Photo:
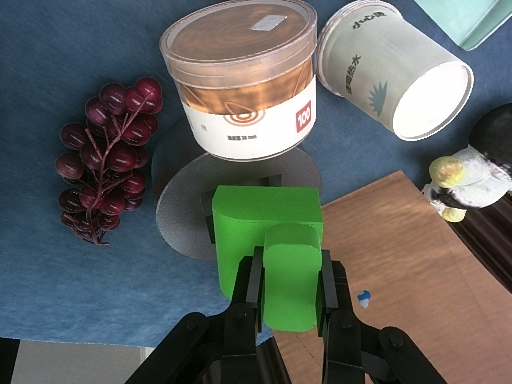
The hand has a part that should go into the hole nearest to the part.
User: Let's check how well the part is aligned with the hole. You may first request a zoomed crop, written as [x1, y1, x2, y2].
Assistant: [120, 30, 370, 280]
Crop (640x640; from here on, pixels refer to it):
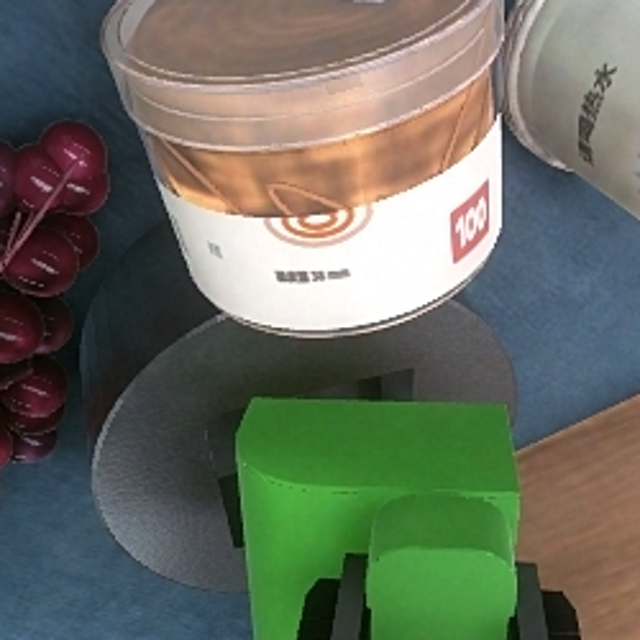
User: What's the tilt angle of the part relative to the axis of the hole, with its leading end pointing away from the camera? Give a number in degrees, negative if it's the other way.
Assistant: 23
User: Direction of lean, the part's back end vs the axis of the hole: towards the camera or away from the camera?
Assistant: towards
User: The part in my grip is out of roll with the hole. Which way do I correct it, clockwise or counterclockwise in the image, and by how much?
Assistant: Counterclockwise, by 3°.
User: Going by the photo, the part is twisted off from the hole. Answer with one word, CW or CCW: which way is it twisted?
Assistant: CW
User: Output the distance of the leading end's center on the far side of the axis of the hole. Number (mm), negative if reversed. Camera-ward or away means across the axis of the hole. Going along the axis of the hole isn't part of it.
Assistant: -23
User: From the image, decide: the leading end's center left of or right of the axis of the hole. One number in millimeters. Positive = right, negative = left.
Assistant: 11
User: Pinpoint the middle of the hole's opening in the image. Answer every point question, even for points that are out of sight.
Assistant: [318, 464]
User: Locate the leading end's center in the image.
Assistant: [377, 506]
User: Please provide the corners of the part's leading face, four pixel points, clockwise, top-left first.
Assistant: [252, 397], [506, 403], [490, 605], [268, 594]
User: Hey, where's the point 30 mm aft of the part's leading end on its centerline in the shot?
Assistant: [368, 581]
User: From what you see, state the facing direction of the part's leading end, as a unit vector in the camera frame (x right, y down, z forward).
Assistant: [0.10, -0.46, 0.88]
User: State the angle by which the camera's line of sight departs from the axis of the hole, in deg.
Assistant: 49°
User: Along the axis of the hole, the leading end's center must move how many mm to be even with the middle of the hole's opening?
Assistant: 40 mm
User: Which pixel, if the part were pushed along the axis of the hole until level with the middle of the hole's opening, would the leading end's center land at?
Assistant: [334, 402]
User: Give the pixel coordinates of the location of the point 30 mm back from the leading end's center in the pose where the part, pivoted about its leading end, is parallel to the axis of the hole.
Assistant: [417, 603]
